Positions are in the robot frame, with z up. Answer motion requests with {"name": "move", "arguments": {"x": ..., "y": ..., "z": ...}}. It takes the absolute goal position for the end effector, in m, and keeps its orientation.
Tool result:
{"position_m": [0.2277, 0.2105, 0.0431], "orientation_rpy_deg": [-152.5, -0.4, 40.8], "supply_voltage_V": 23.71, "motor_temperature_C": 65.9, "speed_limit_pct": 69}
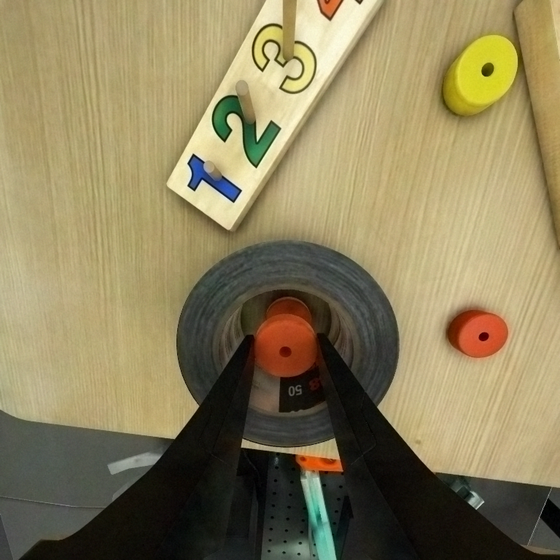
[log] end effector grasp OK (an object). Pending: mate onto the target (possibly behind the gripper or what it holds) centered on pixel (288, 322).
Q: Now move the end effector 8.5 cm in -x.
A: {"name": "move", "arguments": {"x": 0.1427, "y": 0.2105, "z": 0.0431}}
